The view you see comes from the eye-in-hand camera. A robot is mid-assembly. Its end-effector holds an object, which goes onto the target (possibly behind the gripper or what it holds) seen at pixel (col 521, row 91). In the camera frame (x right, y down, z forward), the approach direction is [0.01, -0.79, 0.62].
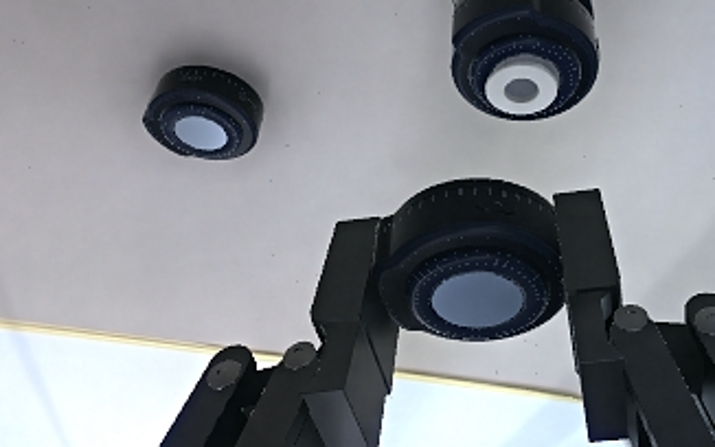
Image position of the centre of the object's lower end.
[471, 240]

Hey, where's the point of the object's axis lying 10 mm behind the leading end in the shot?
[471, 290]

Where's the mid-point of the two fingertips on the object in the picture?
[473, 257]

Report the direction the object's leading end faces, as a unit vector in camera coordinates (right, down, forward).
[-0.02, -0.69, 0.72]

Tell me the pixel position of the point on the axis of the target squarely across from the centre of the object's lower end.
[524, 250]

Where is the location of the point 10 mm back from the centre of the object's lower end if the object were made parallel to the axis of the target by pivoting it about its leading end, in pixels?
[469, 295]

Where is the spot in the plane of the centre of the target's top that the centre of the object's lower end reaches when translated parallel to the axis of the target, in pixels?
[476, 80]

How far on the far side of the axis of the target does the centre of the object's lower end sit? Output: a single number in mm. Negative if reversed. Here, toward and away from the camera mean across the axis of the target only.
-3

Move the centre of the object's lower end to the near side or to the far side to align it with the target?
far side

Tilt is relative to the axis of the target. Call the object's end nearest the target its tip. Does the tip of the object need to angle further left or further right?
Further right

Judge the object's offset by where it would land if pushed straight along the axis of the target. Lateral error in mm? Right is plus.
-9 mm

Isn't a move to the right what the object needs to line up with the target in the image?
Yes

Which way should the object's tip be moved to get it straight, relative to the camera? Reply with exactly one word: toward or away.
toward

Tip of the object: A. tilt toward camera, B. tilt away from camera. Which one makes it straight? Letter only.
A

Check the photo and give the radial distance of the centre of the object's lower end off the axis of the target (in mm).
9 mm
